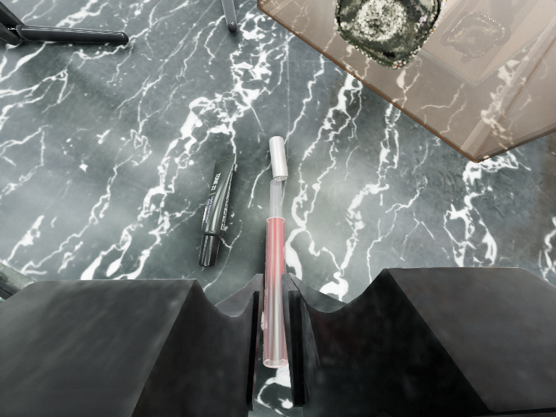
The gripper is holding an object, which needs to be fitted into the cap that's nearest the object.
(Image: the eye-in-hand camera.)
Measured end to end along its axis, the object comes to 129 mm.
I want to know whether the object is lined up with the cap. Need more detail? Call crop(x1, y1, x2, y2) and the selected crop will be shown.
crop(240, 150, 340, 250)
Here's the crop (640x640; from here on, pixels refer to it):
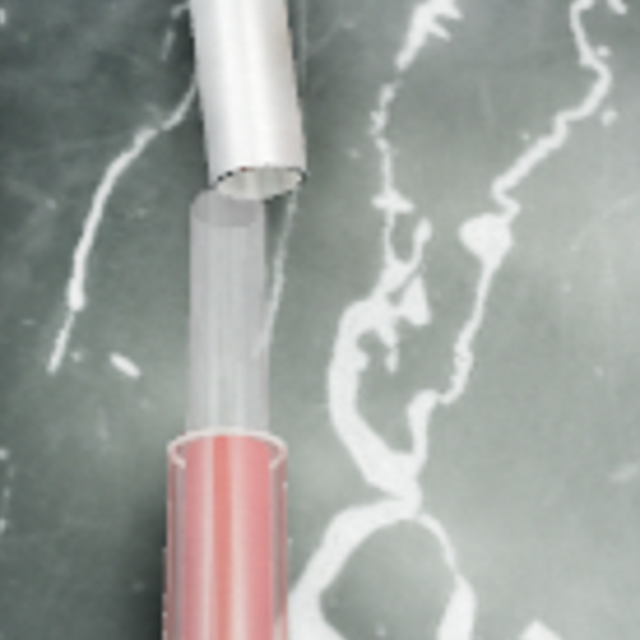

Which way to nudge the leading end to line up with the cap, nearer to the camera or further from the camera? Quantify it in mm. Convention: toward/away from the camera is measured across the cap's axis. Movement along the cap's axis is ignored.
Further, 1.9 mm

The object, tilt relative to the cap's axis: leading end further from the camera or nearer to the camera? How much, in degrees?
Further, 14°

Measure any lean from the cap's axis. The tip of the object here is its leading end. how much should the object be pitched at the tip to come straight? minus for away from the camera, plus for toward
+14°

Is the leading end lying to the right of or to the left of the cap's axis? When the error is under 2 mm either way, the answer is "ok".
Left

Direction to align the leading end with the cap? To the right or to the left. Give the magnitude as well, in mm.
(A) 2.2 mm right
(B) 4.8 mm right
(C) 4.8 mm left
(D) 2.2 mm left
B

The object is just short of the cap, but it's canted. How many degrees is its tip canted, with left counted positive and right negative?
-5°
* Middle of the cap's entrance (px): (259, 183)
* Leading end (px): (228, 208)
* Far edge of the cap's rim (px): (260, 198)
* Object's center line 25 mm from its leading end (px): (227, 367)
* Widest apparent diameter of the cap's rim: 82 px
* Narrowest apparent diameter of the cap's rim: 30 px
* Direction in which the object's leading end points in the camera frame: [0.00, -0.90, 0.43]
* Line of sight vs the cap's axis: 69°
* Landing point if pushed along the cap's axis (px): (225, 182)
